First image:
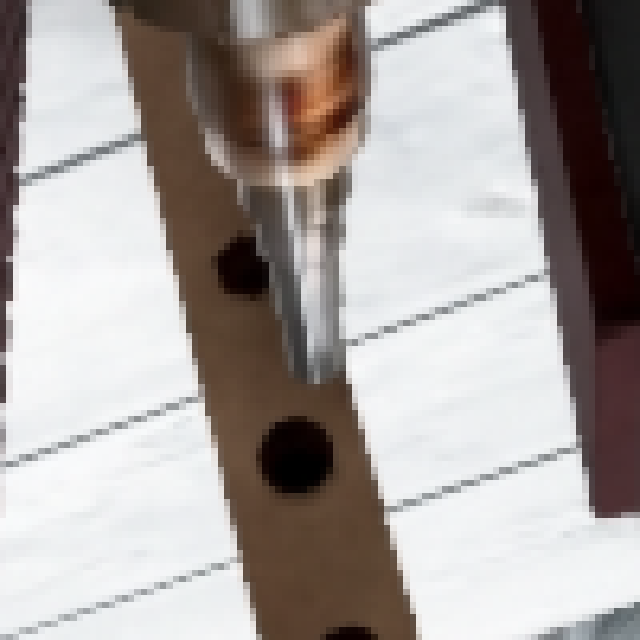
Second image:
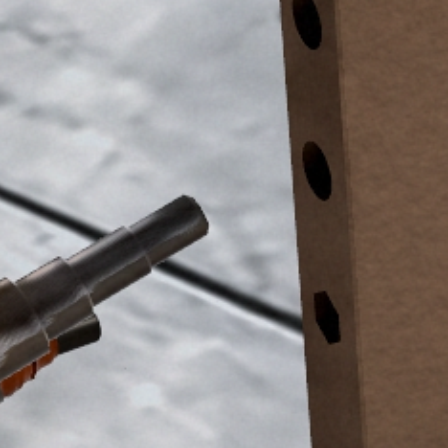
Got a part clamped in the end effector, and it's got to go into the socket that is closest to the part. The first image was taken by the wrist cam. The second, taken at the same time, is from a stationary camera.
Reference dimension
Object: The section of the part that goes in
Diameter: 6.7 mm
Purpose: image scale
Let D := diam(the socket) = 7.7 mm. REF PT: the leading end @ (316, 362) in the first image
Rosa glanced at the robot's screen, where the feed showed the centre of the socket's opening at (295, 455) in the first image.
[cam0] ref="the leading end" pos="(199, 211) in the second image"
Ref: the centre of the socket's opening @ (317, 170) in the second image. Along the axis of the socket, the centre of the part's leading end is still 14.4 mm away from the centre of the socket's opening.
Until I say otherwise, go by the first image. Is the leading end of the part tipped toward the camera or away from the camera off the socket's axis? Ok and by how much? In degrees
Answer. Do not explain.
18° toward
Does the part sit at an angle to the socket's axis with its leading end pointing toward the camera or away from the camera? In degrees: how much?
18° toward
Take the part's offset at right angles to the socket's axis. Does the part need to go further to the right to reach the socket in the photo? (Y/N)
N
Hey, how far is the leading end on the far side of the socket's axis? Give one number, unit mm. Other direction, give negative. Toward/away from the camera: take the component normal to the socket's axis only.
3.4
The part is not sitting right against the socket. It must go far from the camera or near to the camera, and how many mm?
Near to the camera, by 3.4 mm.
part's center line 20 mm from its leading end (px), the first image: (299, 220)
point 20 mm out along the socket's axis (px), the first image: (283, 383)
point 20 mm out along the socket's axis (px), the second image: (171, 213)
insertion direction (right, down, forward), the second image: [0.86, -0.26, 0.43]
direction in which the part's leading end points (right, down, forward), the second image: [0.83, -0.50, 0.23]
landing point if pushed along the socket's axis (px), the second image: (304, 181)
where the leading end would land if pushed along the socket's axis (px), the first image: (324, 415)
